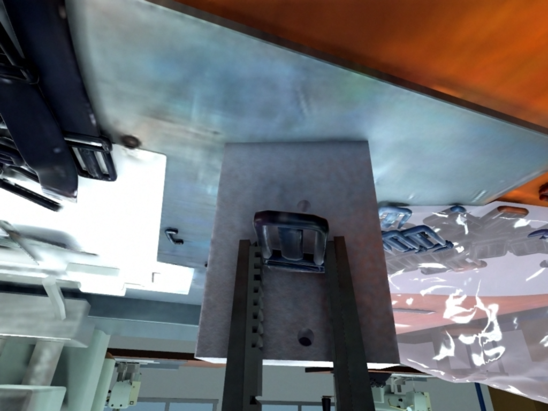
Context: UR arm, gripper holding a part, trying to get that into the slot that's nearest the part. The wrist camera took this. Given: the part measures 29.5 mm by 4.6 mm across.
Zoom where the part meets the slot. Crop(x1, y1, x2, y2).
crop(230, 180, 390, 340)
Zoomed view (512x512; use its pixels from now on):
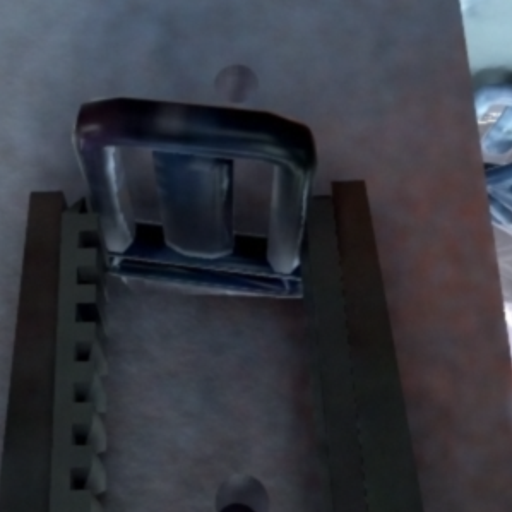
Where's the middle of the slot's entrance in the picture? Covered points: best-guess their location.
[239, 271]
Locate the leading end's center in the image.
[202, 276]
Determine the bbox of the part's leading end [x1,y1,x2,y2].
[100, 252, 308, 300]
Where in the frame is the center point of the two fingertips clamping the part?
[197, 218]
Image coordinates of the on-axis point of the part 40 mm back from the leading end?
[192, 134]
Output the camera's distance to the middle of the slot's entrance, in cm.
13.8 cm
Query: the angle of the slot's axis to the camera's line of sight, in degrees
19.1°
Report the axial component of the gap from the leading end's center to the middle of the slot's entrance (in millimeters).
3.5 mm
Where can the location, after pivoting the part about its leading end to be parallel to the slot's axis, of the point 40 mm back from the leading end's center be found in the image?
[198, 138]
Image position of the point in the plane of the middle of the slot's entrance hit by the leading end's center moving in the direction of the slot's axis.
[202, 284]
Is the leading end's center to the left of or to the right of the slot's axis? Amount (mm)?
Left, 4.8 mm
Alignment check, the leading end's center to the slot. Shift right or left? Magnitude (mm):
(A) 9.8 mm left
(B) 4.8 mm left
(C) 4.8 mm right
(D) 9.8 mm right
C
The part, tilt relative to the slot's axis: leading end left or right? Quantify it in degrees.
Right, 0.8°
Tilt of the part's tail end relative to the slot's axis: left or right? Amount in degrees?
Left, 0.8°
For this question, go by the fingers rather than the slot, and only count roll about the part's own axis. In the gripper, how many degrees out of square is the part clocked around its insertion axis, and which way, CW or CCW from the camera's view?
9.4° CW
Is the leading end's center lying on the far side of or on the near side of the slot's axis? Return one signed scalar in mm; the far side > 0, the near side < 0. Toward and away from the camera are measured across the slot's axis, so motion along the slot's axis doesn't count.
-2.0
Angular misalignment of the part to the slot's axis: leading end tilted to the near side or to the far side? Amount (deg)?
Near side, 0.6°
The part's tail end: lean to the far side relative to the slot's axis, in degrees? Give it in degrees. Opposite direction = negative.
0.6
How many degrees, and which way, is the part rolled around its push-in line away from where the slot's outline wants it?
7.1° clockwise.
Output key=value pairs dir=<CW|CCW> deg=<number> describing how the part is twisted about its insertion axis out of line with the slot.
dir=CW deg=7.1
